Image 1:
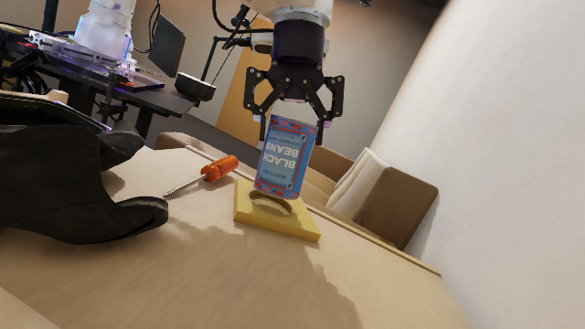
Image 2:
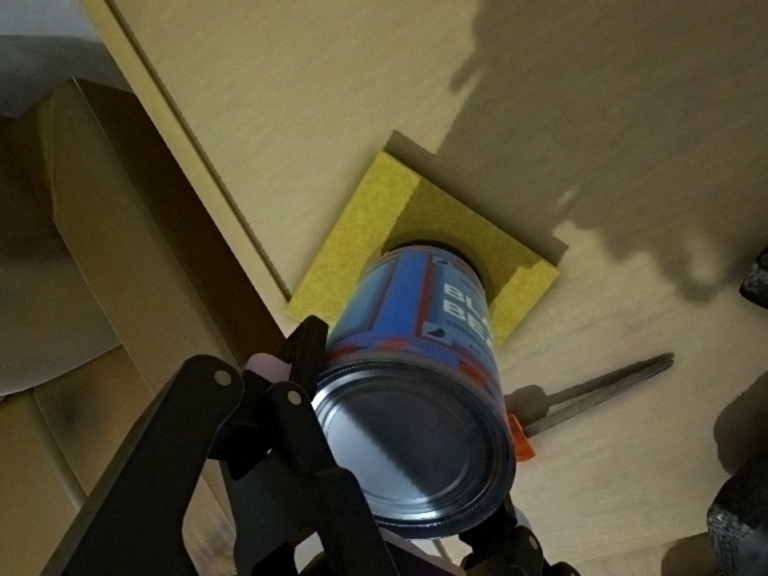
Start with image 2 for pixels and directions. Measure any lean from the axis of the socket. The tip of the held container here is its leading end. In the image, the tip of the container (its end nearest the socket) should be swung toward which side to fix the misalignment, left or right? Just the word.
right
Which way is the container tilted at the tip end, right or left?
Left
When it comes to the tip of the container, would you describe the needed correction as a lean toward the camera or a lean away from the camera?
Away
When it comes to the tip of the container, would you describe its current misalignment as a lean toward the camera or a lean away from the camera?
Toward
